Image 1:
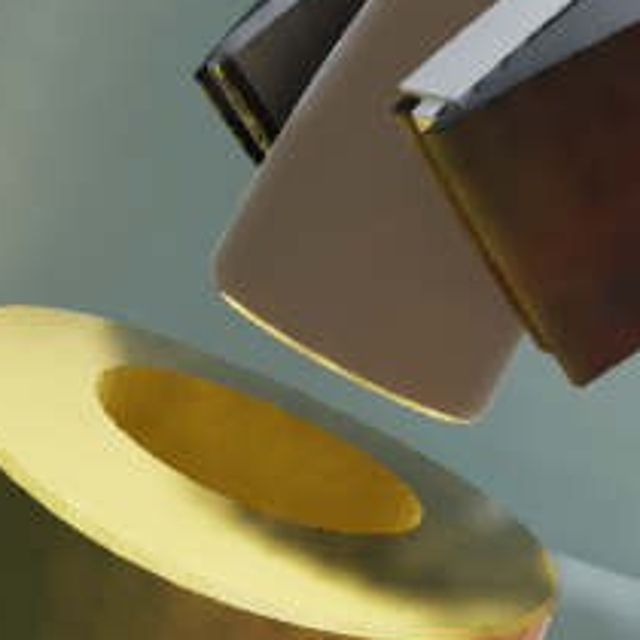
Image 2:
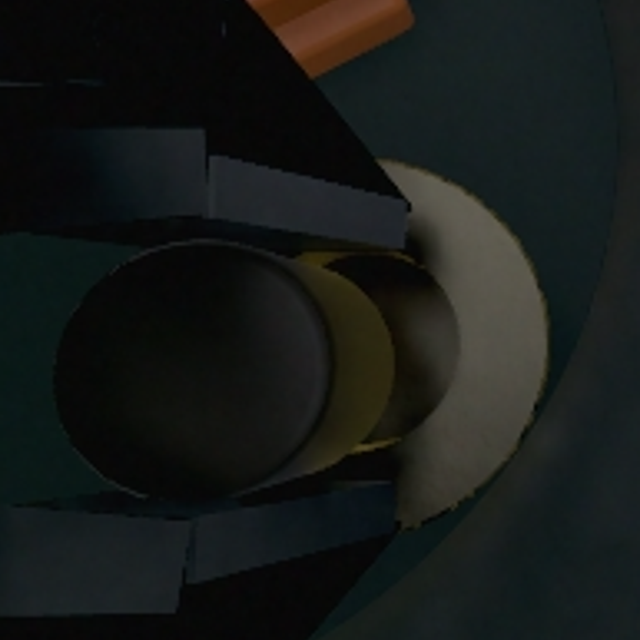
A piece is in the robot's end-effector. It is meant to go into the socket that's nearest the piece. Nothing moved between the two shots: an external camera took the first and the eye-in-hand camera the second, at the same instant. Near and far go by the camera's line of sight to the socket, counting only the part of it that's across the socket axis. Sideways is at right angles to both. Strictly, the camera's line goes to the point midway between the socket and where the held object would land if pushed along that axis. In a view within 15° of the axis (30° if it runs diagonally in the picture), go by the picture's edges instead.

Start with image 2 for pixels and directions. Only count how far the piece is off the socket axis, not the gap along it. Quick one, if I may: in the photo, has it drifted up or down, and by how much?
Down, 3 mm
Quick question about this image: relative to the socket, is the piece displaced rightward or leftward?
It's displaced leftward.
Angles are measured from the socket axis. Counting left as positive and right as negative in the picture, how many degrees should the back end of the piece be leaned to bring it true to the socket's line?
-5°
